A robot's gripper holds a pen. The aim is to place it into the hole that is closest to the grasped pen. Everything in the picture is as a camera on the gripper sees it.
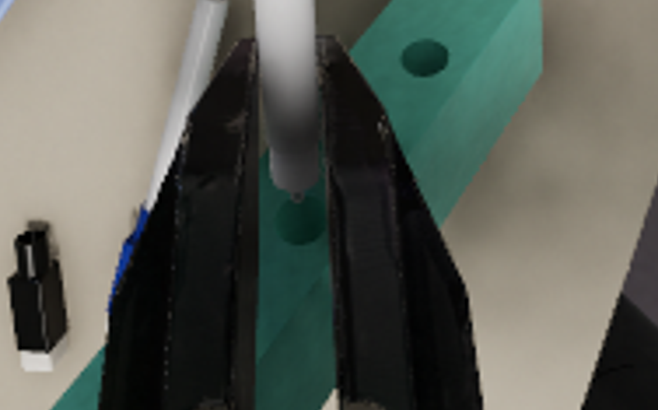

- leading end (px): (297, 201)
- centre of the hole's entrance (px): (301, 219)
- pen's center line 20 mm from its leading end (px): (291, 103)
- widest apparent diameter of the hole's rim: 56 px
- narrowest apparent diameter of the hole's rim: 48 px
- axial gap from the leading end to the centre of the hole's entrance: 9.0 mm
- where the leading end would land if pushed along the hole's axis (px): (308, 230)
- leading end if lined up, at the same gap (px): (290, 190)
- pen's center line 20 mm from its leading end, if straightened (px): (271, 128)
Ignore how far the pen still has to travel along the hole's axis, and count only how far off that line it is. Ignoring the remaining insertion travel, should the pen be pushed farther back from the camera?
Yes.
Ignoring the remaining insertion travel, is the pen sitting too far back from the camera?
No.
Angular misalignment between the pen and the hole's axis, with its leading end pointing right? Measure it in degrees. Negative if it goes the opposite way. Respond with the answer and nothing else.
-12
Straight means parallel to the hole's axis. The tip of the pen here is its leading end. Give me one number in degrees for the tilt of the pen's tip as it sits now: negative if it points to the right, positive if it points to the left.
+12°
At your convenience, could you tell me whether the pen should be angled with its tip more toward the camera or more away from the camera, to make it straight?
Away
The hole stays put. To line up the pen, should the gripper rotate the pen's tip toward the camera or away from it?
Rotate the tip 11° away from the camera.
